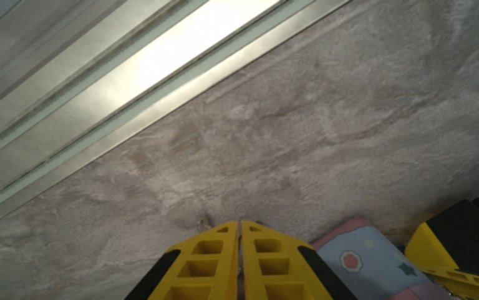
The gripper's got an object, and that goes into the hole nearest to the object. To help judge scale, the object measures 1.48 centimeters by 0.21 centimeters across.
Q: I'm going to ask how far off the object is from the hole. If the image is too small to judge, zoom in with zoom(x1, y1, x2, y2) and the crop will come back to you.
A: zoom(210, 190, 320, 300)
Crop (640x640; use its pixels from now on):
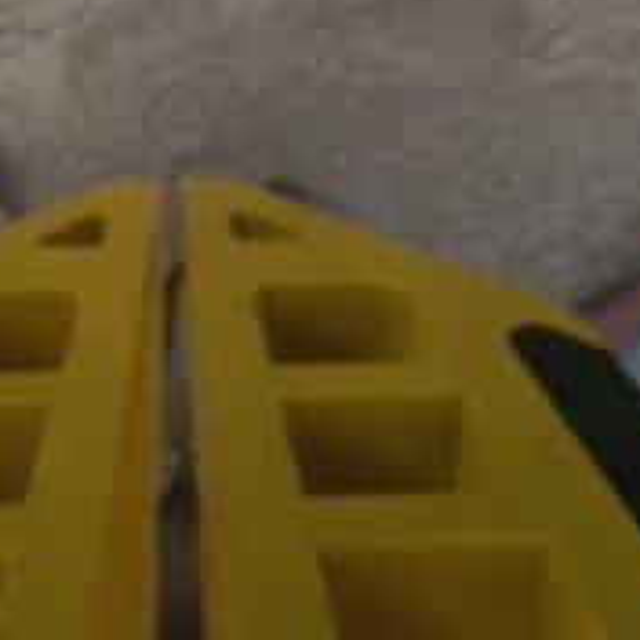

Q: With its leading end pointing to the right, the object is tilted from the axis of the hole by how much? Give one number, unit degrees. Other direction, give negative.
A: 1

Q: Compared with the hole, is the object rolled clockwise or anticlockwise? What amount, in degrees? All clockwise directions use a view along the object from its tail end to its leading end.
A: 12 degrees clockwise
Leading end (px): (161, 484)
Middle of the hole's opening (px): (153, 495)
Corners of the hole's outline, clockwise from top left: (168, 419), (199, 435), (135, 585), (101, 564)
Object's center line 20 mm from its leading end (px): (175, 349)
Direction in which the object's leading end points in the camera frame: [-0.07, 0.94, 0.33]
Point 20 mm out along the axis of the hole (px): (168, 367)
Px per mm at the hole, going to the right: 9.1
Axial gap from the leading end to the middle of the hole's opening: 3 mm
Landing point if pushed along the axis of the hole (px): (159, 502)
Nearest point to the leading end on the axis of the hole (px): (155, 478)
